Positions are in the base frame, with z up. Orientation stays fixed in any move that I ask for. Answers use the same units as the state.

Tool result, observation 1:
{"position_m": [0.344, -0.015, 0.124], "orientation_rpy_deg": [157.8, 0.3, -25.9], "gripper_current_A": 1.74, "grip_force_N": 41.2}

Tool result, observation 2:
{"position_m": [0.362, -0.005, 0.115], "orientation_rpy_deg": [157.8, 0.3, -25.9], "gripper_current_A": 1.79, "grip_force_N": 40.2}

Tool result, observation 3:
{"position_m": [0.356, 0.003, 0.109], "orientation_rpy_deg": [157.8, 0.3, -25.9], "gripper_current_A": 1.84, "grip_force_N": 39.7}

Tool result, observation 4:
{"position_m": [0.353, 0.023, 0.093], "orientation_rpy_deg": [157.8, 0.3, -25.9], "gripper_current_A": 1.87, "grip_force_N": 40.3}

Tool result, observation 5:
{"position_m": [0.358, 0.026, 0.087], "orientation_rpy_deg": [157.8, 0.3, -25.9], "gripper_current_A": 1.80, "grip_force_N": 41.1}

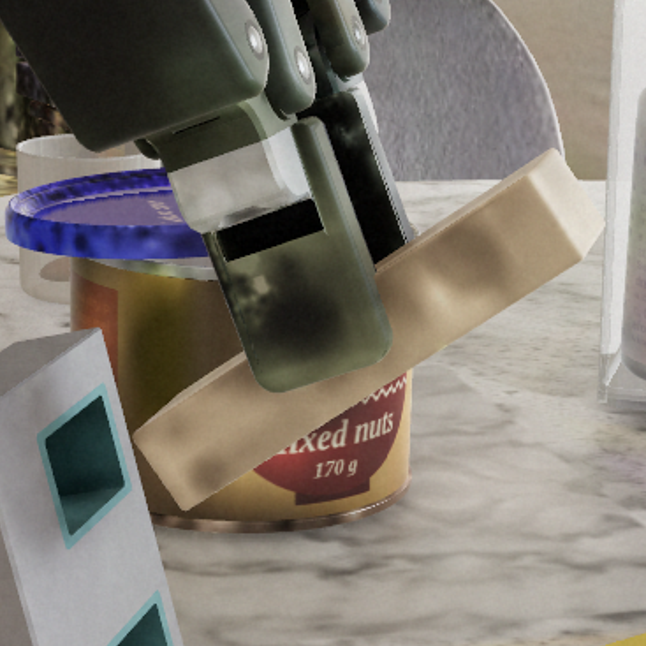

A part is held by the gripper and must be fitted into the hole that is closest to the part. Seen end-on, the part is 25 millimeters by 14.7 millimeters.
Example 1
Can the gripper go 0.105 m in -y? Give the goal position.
[0.358, -0.079, 0.087]
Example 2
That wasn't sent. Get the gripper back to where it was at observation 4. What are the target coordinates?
[0.353, 0.023, 0.093]
